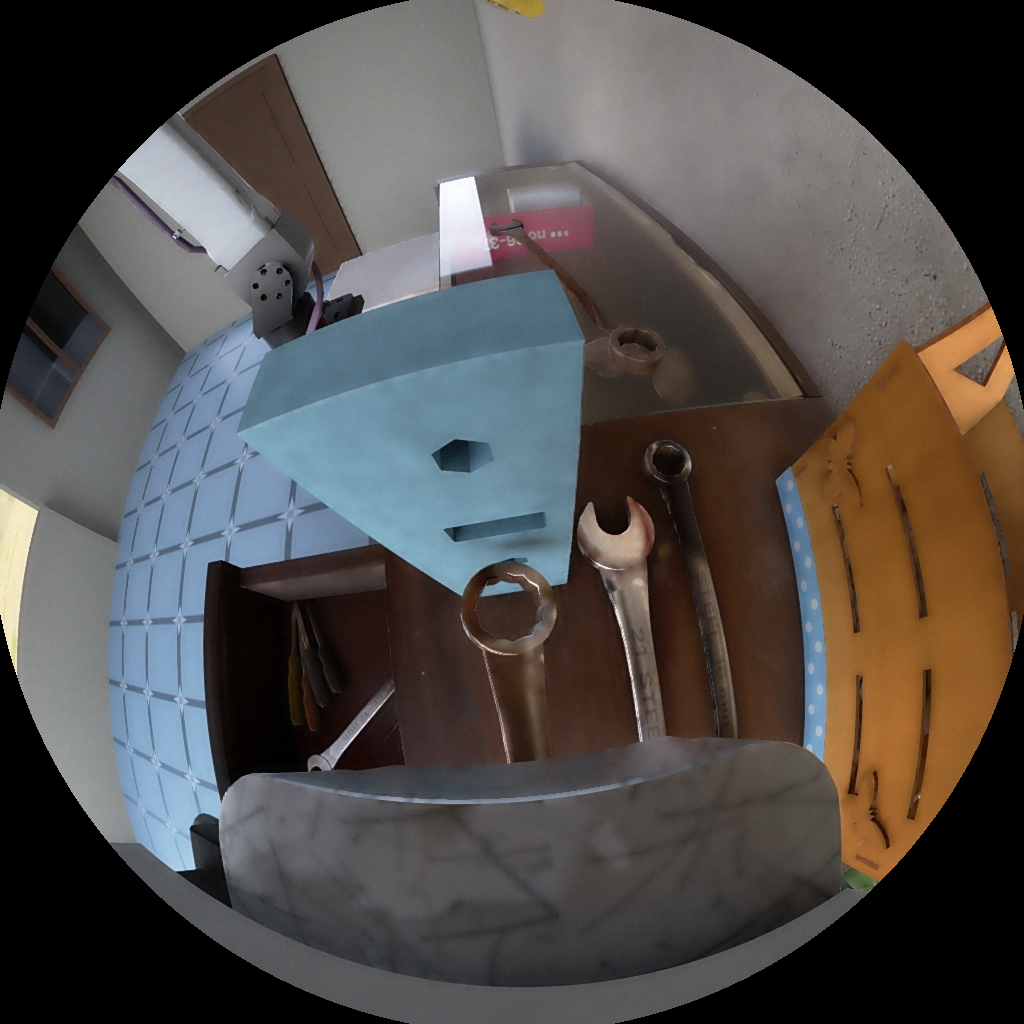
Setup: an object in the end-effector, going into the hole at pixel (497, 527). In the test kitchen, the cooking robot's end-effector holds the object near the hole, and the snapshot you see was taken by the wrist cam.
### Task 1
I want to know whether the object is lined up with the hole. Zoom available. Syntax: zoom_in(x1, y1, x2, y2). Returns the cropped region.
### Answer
zoom_in(360, 420, 740, 800)
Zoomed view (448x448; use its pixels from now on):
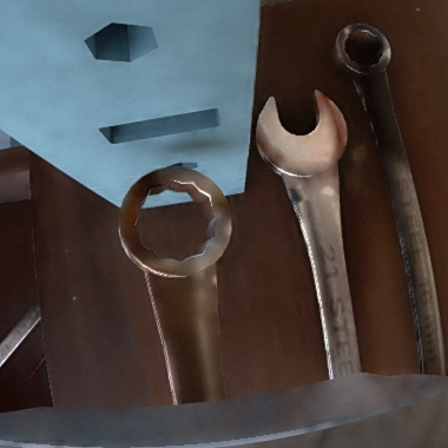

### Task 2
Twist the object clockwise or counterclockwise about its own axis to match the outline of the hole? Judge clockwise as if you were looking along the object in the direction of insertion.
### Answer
Counterclockwise

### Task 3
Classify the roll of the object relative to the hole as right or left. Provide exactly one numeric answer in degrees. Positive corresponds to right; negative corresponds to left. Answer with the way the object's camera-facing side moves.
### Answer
15
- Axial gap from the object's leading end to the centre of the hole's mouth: 7.6 mm
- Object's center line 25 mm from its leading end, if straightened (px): (178, 260)
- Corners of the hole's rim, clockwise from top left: (97, 128), (219, 107), (221, 125), (111, 144)
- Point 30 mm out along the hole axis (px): (177, 246)

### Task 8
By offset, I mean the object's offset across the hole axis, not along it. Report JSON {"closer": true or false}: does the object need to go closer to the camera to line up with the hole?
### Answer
{"closer": true}
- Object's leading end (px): (166, 171)
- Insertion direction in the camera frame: [-0.13, -0.91, 0.39]
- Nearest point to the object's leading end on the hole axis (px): (165, 155)
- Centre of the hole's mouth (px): (161, 127)
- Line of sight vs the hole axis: 69°
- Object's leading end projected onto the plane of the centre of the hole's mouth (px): (163, 145)
